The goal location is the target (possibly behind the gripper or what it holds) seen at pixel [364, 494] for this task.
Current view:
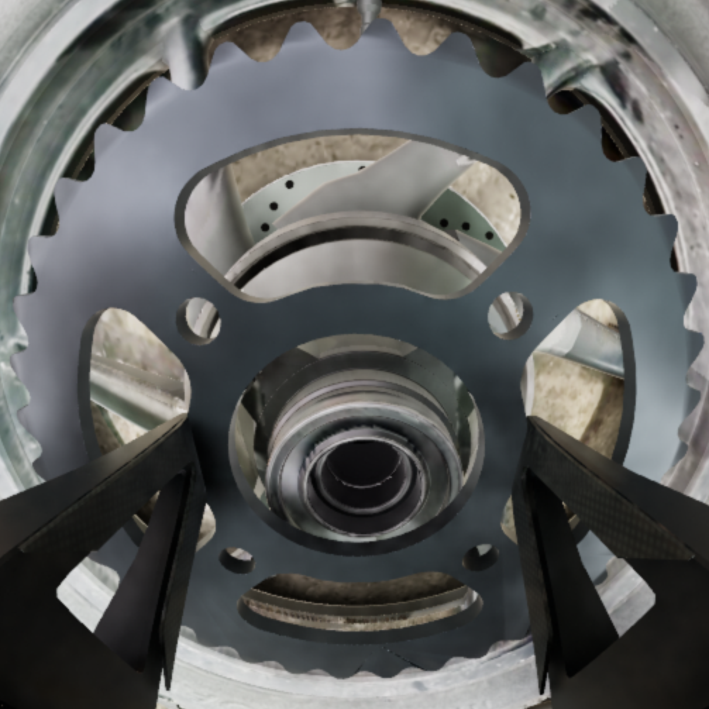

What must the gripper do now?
Move the held part 18 mm away from the camera. Then guide it straight on.
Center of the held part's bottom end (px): [356, 448]
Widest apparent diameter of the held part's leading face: 671 px
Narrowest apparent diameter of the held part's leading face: 636 px
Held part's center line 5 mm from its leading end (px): [356, 459]
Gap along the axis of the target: 8 mm
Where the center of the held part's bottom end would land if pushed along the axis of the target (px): [356, 434]
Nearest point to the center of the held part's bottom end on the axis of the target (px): [365, 510]
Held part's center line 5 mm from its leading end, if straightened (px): [356, 459]
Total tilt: 1°
